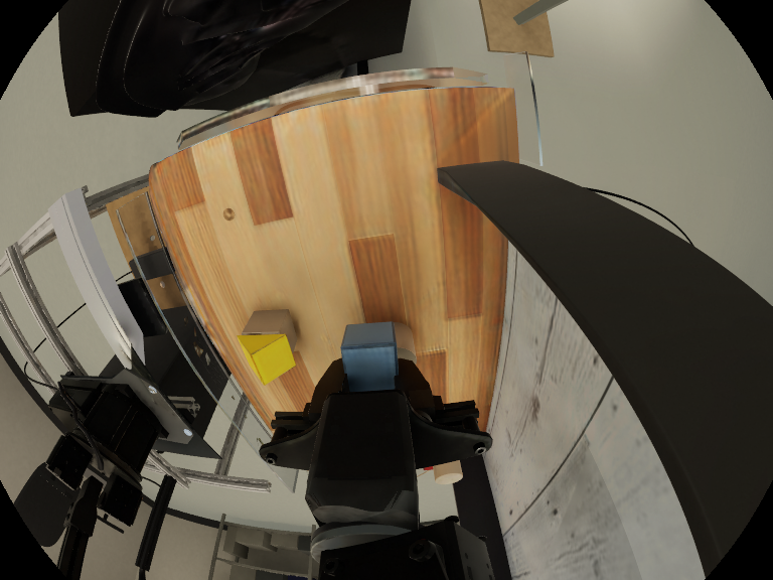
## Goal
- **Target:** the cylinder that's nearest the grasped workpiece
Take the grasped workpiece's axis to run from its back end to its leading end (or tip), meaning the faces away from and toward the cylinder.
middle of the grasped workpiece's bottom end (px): (374, 366)
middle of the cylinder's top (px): (396, 363)
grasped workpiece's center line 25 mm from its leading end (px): (373, 390)
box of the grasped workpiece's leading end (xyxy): [345, 320, 399, 405]
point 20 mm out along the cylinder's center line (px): (398, 384)
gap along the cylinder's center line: 17.5 mm
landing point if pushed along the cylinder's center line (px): (374, 348)
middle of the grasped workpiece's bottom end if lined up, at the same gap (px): (398, 381)

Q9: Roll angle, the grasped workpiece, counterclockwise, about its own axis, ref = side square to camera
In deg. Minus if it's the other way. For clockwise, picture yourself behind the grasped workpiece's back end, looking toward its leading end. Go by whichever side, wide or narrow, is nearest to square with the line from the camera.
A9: 5.9

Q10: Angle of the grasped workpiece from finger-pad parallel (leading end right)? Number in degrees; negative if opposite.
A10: 0.1

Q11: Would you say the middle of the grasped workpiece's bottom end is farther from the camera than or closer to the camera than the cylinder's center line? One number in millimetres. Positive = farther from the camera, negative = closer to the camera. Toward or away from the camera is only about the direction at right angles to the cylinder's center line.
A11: -15.0

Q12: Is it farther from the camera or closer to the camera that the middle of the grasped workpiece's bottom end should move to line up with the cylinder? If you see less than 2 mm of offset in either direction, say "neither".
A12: farther

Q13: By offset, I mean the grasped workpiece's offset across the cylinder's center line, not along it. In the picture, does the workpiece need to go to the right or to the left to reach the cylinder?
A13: It needs to go to the right.

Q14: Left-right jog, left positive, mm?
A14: -14.6 mm

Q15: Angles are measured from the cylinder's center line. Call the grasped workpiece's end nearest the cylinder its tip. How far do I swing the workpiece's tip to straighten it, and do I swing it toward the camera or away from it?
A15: 13.0°, toward the camera
